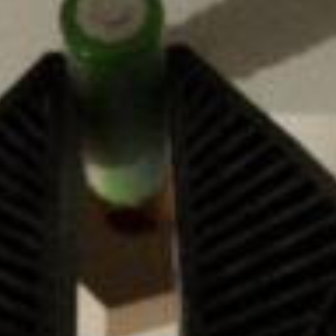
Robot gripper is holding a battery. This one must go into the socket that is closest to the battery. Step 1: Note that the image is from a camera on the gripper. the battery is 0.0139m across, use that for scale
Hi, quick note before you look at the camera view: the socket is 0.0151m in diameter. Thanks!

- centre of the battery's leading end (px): (125, 168)

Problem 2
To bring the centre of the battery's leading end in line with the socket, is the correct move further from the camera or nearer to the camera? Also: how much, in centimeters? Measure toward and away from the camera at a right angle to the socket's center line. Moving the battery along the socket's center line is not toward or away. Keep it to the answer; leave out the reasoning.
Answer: 0.55 cm further
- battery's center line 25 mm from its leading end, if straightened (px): (130, 111)
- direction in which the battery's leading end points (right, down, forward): [0.08, 0.52, 0.85]
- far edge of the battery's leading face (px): (129, 132)
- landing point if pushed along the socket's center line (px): (121, 224)

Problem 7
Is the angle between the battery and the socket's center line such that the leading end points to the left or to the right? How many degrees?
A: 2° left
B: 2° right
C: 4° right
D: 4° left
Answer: C

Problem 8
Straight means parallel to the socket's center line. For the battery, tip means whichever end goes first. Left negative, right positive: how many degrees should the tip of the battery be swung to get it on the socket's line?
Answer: -4°
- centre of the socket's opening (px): (133, 199)
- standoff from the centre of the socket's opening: 3.37 cm

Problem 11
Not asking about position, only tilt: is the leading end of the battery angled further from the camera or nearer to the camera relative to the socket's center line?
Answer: nearer

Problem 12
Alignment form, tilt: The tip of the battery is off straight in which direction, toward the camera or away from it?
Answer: The tip is off straight by 5° toward the camera.
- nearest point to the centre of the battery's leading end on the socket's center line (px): (140, 139)
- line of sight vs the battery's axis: 25°
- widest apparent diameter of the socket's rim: 74 px
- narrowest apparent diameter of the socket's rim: 70 px
